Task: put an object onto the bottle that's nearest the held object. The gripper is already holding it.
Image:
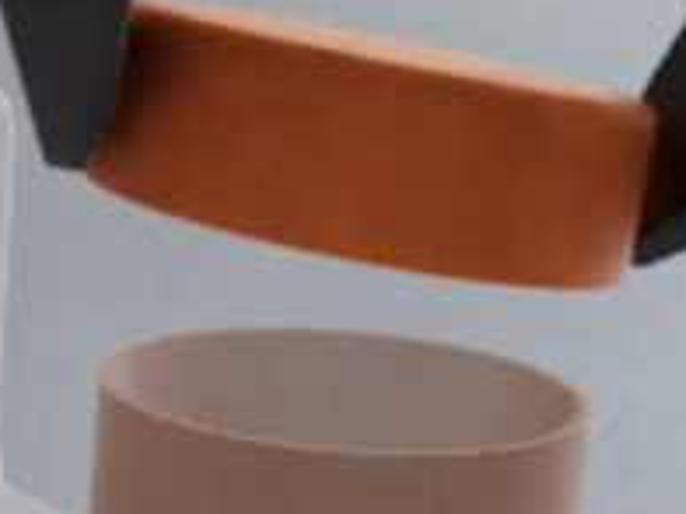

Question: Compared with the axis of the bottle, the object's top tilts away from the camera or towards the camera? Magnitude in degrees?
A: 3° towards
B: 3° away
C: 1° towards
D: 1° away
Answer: B
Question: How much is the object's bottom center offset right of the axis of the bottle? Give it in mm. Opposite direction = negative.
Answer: -0.5
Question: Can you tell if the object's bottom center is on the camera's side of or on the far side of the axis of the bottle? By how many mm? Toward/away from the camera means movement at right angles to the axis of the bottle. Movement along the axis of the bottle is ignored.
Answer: far side, 7.3 mm
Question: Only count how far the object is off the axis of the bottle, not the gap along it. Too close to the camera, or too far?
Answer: Too far.
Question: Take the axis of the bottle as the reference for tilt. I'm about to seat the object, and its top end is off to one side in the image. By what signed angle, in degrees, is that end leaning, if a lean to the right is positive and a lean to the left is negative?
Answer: 6°
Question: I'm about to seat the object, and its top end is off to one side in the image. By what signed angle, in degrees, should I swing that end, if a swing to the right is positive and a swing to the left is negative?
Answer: -6°
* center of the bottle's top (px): (347, 384)
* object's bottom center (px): (357, 222)
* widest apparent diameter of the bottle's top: 489 px
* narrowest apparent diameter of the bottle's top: 122 px
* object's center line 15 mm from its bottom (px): (386, 78)
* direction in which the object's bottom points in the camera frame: [-0.20, 0.98, 0.06]
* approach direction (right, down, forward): [-0.10, 0.99, 0.11]
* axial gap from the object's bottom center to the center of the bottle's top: 15.1 mm
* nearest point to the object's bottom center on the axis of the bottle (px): (360, 235)
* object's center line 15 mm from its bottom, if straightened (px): (370, 76)
